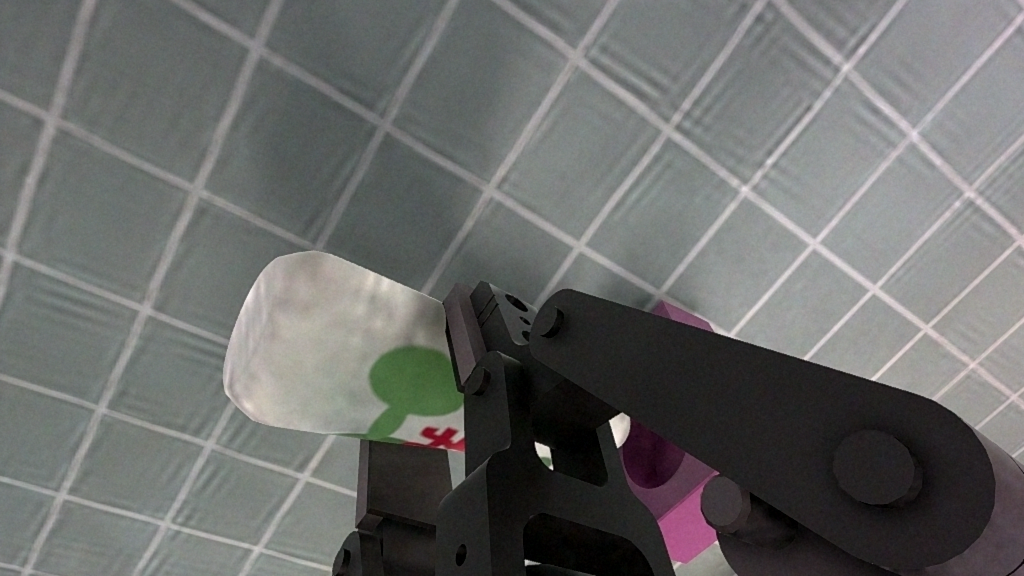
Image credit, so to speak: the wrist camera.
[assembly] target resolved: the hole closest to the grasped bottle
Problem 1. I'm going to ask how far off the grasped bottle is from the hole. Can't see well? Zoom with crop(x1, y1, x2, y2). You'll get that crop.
crop(290, 86, 780, 576)
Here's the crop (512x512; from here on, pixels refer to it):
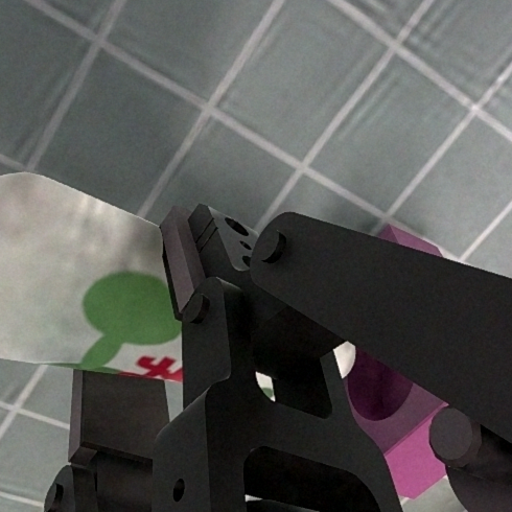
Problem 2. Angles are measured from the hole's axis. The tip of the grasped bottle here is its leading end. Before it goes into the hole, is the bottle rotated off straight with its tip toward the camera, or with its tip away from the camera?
It's rotated with its tip away from the camera.
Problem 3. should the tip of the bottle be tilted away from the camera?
no
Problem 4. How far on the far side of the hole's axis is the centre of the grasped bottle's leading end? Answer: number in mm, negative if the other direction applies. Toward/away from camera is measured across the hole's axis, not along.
13.3
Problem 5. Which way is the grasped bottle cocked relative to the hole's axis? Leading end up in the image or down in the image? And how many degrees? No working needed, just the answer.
up, 2°
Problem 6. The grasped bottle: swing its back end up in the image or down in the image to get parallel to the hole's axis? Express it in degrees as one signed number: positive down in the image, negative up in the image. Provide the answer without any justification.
-2
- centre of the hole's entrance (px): (379, 367)
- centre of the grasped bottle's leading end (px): (335, 354)
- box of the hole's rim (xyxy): [347, 318, 417, 421]
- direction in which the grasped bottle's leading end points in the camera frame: [0.74, 0.33, 0.58]
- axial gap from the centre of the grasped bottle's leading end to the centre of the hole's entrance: 7.6 mm
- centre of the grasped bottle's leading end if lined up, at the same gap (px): (359, 360)
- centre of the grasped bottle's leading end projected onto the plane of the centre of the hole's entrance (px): (354, 361)
